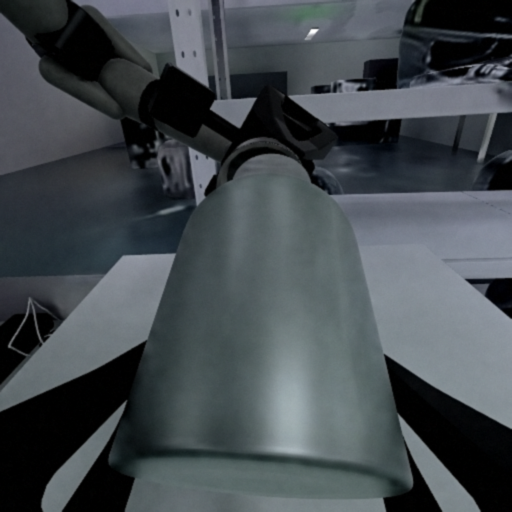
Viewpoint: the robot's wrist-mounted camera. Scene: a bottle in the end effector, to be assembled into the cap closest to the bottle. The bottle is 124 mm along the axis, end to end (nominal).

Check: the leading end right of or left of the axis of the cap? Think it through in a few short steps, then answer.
Leading end at (271, 190), cap at (261, 190)
Gap along the axis ≈ 8.7 mm
Pushed straight in, it lands at (271, 186)
Its miss has a component of 9.2 px right
Scale that way ≈ 1.79 px/mm
Offset = 9.2 / 1.79 = 5.1 mm
Final answer: Right

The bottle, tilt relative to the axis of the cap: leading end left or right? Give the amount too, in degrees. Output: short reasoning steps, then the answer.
Leading end at (271, 190)
50 mm back along its center line: (267, 261)
If it were straight, that would be at (270, 224)
The difference has a component of 2.1 px left
At about 2.52 px/mm, that's 2.1 / 2.52 = 0.8 mm
Its rear end leans asin(0.8 / 50) = 1° that way, so its leading end points right
Final answer: 1° right

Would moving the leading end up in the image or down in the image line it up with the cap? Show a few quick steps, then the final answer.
Leading end at (271, 190), cap at (261, 190)
Gap along the axis ≈ 8.7 mm
Pushed straight in, it lands at (271, 186)
Its miss has a component of 4.5 px up in the image
Scale that way ≈ 1.78 px/mm
Offset = 4.5 / 1.78 = 2.5 mm
Final answer: Down

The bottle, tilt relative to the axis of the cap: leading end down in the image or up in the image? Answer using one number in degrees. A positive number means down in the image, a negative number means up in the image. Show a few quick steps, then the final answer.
Leading end at (271, 190)
50 mm back along its center line: (267, 261)
If it were straight, that would be at (270, 224)
The difference has a component of 39.3 px down in the image
At about 2.28 px/mm, that's 39.3 / 2.28 = 17.2 mm
Its rear end leans asin(17.2 / 50) = 20° that way, so its leading end points up in the image
Final answer: -20
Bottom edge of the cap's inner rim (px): (261, 230)
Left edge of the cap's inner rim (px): (219, 190)
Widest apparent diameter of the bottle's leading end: 80 px
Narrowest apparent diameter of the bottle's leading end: 67 px
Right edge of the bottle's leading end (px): (311, 191)
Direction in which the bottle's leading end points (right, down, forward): [0.06, -0.73, 0.68]
